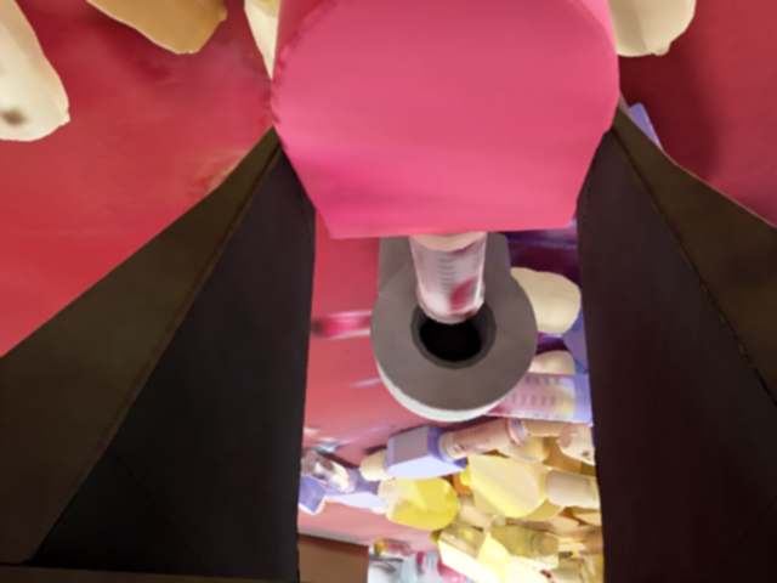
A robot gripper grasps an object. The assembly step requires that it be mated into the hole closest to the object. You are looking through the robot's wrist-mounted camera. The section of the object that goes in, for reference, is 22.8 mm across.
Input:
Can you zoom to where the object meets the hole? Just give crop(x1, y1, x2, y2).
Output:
crop(330, 120, 610, 400)
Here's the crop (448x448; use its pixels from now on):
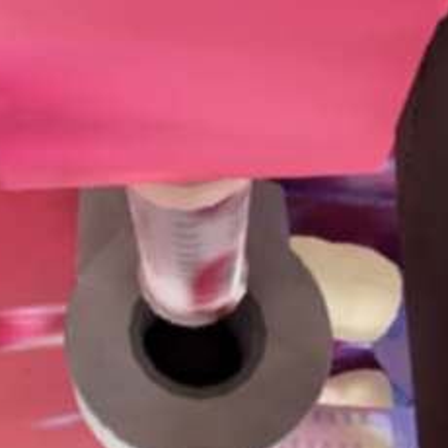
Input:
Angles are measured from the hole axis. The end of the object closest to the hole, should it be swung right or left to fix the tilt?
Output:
It should be swung left.
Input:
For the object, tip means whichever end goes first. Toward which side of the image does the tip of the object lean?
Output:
Right
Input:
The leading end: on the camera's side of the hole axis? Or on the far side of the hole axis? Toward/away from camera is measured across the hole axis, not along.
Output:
far side
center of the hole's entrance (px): [197, 331]
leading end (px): [192, 275]
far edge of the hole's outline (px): [210, 279]
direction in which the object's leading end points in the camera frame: [0.13, 0.34, 0.93]
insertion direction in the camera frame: [0.04, 0.34, 0.94]
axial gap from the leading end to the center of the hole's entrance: 2.1 mm
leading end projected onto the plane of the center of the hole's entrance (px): [192, 279]
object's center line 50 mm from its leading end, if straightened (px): [215, 171]
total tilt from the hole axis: 5 deg
